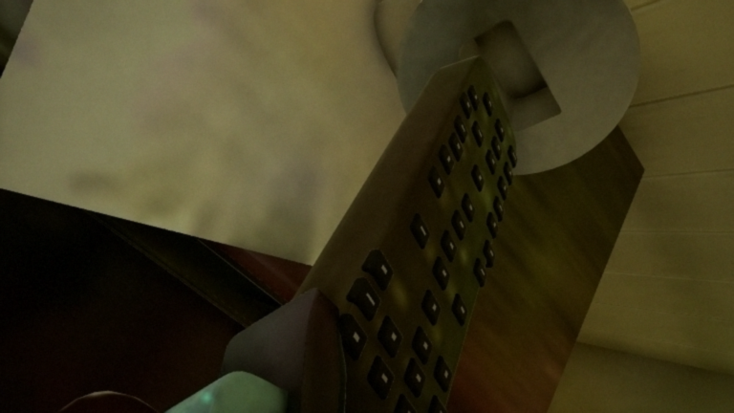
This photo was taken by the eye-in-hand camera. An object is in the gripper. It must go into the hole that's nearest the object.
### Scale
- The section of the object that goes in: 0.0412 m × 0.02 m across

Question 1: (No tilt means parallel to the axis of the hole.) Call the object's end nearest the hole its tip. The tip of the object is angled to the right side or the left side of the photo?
It is angled to the right side.
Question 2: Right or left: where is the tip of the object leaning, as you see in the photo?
right
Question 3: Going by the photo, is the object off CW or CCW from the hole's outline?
It's off 9° CW.
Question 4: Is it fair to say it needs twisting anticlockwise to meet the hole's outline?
Yes
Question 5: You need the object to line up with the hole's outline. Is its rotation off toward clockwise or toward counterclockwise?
It's off toward clockwise.
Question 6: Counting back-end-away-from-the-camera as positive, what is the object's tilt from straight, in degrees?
2 degrees
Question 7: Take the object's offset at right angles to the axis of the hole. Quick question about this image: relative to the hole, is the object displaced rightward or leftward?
It's displaced leftward.
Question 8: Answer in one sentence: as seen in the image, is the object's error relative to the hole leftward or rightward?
Its error is leftward.
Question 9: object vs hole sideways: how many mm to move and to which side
9 mm, right
